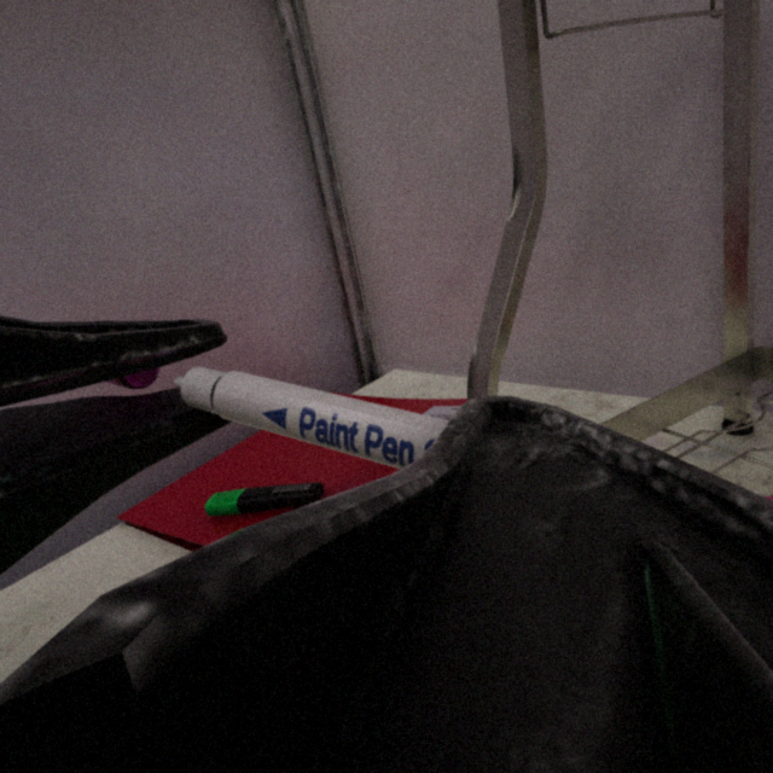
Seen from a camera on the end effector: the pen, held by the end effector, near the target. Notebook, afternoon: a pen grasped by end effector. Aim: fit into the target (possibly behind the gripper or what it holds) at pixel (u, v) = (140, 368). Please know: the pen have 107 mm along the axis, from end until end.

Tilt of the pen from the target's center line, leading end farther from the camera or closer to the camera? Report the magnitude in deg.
13° closer
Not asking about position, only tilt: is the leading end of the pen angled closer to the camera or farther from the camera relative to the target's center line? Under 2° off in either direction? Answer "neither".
Closer
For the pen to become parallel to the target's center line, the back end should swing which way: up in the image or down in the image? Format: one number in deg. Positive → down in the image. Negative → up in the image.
-2
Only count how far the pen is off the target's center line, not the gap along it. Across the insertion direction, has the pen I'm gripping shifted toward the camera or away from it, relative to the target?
It has shifted toward the camera.
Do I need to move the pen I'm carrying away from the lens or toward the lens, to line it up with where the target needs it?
I need to move it away from the lens.
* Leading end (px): (175,381)
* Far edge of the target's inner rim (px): (157,371)
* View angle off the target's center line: 28°
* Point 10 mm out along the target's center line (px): (161,372)
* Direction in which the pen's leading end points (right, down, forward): [-0.88, -0.19, 0.44]
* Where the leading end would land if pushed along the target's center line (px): (107,366)
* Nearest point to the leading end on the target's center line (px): (210,382)
